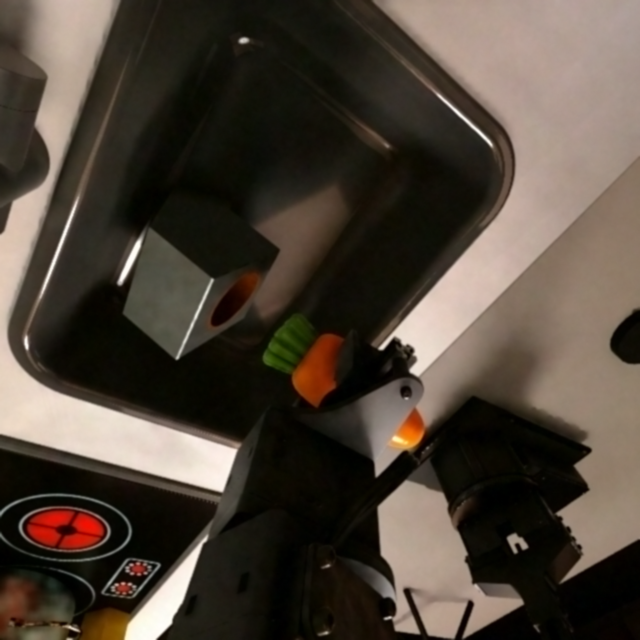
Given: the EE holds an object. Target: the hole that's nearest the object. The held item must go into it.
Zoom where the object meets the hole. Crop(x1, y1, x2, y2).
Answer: crop(140, 180, 440, 480)
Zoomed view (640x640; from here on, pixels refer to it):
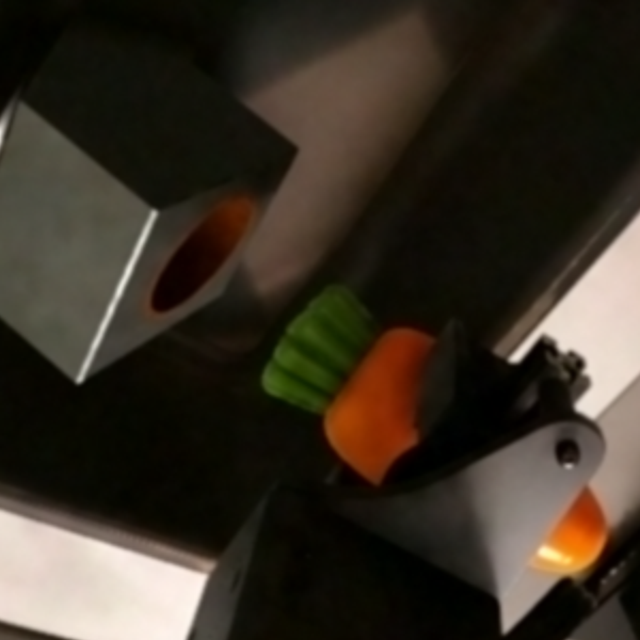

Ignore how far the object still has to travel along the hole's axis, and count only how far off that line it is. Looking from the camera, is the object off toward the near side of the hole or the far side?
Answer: Near side

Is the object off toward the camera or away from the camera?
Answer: toward the camera

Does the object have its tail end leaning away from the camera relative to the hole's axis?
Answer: Yes

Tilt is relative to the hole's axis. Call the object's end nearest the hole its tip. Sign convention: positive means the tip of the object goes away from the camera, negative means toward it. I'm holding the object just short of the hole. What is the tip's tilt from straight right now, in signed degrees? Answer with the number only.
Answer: -4

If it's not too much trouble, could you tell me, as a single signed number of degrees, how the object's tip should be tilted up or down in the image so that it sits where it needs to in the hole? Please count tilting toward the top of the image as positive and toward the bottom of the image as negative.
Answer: +3°

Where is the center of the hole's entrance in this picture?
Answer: (203, 256)

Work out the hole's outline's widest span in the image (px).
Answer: 145 px

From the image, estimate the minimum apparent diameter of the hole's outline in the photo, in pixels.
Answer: 45 px

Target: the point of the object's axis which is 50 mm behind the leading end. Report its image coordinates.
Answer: (455, 447)

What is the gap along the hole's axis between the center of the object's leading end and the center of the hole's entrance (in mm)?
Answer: 29 mm

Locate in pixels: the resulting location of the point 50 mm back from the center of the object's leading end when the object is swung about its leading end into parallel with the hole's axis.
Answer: (449, 456)

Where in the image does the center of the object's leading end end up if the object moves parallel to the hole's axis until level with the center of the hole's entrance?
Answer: (199, 251)
